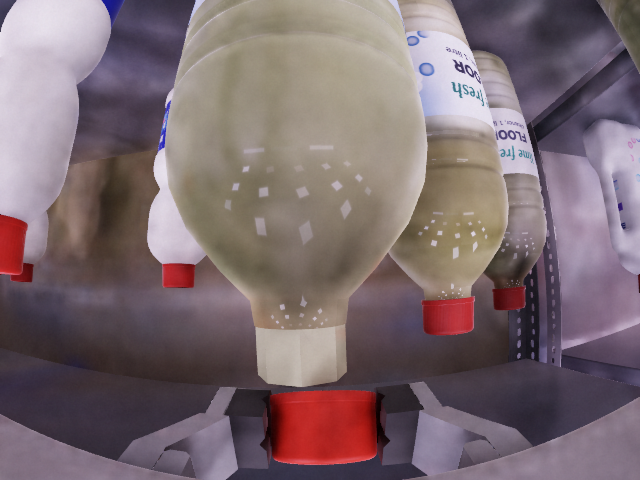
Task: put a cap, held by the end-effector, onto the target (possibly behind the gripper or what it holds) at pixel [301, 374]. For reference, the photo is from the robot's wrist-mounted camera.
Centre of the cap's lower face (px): [322, 397]
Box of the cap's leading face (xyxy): [269, 389, 376, 402]
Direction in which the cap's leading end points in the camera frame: [-0.03, -0.82, 0.57]
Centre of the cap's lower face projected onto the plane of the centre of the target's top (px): [321, 373]
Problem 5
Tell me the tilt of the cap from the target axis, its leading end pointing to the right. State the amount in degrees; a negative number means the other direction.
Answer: +1
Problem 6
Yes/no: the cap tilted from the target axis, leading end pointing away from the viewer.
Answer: Yes
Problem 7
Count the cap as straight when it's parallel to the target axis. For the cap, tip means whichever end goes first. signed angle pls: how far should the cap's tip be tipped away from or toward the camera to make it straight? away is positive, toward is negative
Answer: -26°
